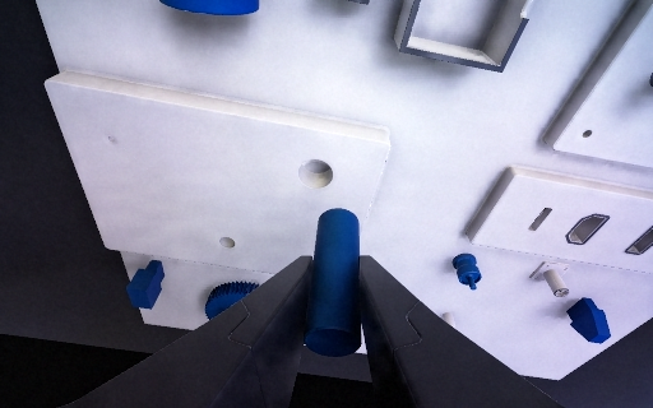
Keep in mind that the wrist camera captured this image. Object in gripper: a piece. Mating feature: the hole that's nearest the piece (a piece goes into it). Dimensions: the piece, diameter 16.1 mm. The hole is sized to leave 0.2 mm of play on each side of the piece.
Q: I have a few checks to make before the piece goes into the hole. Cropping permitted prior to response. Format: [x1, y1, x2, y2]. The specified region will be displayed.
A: [190, 40, 490, 340]
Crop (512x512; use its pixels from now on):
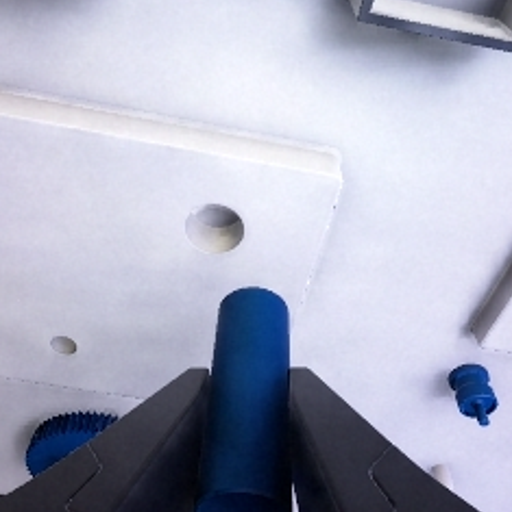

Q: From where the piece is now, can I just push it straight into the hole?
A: No. Shift the piece 11.7 mm left and 3.4 mm away from the camera. Then slide it straight in.
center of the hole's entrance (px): [214, 230]
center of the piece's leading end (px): [253, 312]
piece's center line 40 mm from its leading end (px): [245, 466]
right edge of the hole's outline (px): [244, 232]
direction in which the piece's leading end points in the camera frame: [0.06, -0.63, 0.77]
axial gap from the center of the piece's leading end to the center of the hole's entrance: 36.8 mm
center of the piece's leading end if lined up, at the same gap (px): [202, 318]
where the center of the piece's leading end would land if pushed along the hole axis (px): [256, 223]
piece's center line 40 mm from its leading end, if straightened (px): [248, 467]
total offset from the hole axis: 12.2 mm
